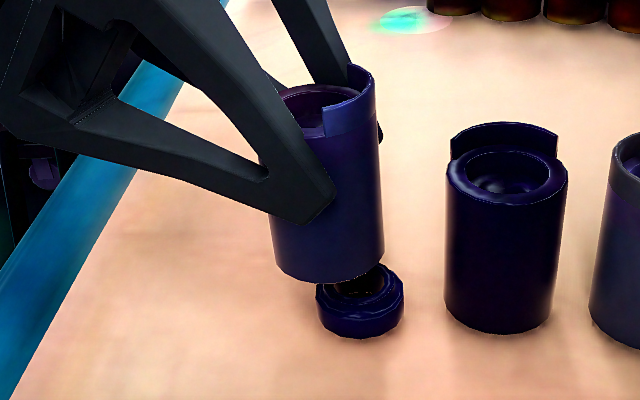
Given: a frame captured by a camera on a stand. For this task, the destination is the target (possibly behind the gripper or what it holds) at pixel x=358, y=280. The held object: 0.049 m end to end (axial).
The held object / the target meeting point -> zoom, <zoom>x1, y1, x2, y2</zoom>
<zoom>120, 10, 510, 400</zoom>
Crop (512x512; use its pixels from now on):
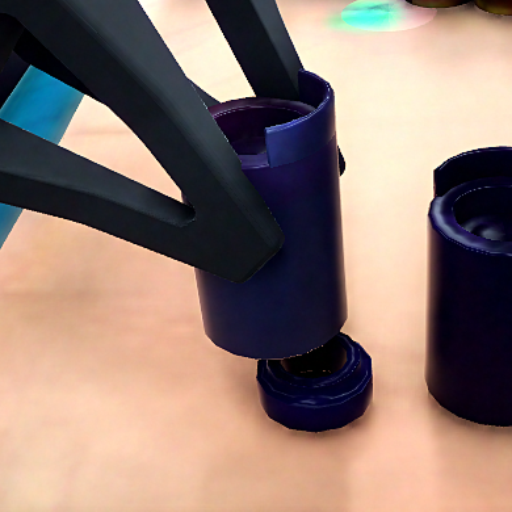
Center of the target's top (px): (313, 354)
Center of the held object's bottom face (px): (275, 315)
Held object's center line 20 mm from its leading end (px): (265, 234)
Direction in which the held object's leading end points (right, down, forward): [0.10, 0.84, 0.53]
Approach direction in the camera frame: [0.08, 0.83, 0.56]
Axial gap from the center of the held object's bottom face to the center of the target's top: 10.3 mm
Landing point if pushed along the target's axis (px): (278, 353)
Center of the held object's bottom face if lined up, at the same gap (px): (310, 316)
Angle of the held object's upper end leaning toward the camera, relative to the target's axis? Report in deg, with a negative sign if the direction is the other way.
-1
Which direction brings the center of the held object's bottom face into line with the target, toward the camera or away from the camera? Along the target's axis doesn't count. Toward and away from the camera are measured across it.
Toward
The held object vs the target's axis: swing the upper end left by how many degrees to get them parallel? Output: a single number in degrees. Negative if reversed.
-1
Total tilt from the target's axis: 2 degrees
